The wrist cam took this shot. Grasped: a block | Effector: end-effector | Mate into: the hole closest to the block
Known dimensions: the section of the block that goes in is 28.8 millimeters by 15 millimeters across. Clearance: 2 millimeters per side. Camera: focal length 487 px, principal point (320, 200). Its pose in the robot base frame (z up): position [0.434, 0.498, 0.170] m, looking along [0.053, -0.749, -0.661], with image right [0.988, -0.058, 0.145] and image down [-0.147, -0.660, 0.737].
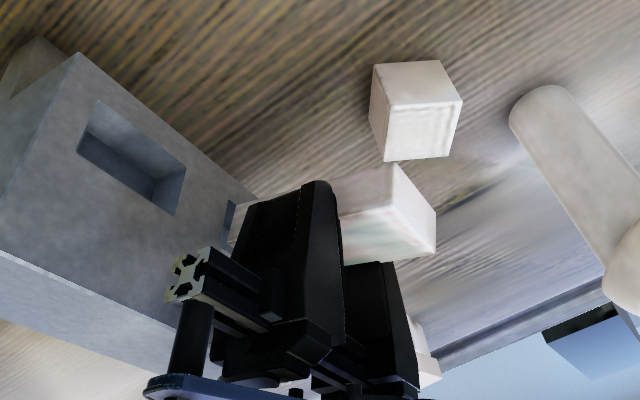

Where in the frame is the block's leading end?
(258, 243)
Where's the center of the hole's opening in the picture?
(255, 244)
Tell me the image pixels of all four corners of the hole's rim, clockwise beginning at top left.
(228, 198), (285, 242), (281, 287), (219, 246)
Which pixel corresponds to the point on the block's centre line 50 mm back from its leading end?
(387, 215)
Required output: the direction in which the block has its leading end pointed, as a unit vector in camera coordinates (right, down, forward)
[-0.83, 0.21, 0.52]
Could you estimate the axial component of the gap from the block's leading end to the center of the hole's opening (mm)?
1 mm
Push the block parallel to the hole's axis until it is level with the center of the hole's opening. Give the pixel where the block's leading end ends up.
(255, 244)
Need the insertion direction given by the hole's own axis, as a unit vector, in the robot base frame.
[-0.85, -0.49, -0.21]
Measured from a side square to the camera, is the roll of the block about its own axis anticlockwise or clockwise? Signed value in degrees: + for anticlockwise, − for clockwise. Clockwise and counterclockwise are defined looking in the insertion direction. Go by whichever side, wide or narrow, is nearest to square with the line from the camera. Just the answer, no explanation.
-35
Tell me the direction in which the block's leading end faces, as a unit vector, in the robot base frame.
[-0.82, -0.48, -0.31]
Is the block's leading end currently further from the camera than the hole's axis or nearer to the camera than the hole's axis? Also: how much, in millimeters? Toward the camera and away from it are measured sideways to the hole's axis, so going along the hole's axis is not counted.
0 mm
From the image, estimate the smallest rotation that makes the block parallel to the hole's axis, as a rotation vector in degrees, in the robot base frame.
[-3, 5, 0]
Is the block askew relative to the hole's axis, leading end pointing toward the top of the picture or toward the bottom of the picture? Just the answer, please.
up
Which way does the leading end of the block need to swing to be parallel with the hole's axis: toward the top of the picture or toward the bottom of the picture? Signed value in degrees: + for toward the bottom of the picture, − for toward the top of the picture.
5
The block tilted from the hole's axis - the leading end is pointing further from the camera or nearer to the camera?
further
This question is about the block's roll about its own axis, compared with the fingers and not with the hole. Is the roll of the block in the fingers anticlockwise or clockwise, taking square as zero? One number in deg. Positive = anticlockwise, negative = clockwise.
1
